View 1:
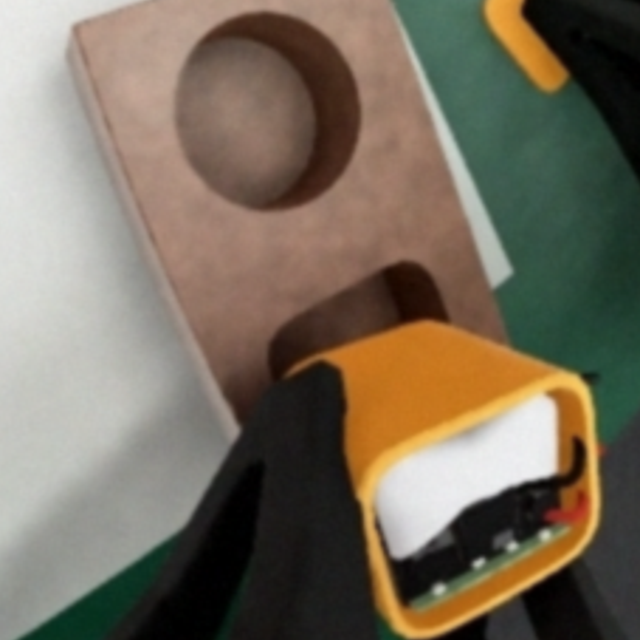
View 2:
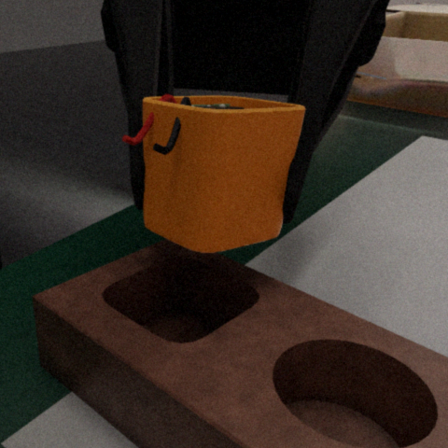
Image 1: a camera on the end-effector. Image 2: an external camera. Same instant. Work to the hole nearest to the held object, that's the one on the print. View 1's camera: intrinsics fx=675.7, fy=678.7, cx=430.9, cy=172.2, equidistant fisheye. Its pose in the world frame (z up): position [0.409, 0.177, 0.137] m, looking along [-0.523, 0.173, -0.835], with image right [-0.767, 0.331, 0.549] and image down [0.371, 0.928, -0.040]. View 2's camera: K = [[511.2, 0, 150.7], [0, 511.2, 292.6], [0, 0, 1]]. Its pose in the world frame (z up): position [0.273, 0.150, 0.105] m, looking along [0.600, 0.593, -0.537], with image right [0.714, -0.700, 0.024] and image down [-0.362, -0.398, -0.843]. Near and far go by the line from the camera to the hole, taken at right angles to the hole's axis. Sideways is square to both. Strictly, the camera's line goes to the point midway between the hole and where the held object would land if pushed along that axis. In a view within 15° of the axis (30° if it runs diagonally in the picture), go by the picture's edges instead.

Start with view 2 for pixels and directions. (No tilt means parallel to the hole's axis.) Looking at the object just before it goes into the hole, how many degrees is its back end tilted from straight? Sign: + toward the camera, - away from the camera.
-7°
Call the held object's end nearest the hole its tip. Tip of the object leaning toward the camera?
Yes
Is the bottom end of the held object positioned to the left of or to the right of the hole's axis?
Right
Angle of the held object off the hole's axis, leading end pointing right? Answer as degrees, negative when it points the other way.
0
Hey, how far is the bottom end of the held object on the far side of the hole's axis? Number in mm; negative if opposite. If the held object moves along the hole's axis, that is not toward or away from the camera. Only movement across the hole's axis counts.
6.8
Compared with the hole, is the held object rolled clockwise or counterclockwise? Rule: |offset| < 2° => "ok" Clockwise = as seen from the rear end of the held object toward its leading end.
Clockwise
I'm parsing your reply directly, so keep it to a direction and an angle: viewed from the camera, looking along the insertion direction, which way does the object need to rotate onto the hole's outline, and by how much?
counterclockwise 9°
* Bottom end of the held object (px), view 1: (377, 417)
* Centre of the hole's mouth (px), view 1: (376, 372)
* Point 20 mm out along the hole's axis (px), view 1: (434, 396)
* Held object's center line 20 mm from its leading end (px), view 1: (439, 469)
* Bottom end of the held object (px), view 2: (210, 231)
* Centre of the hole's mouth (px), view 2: (181, 294)
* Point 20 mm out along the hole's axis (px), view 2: (185, 231)
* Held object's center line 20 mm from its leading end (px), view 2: (217, 159)
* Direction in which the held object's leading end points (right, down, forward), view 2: [-0.04, 0.90, 0.43]
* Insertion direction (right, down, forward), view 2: [-0.02, 0.84, 0.54]
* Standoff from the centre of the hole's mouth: 17.0 mm
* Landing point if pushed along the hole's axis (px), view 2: (205, 283)
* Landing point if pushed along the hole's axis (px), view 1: (332, 392)
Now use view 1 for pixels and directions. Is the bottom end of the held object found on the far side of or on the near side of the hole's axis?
Near side
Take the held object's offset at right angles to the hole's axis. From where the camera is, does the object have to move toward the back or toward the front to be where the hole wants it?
back
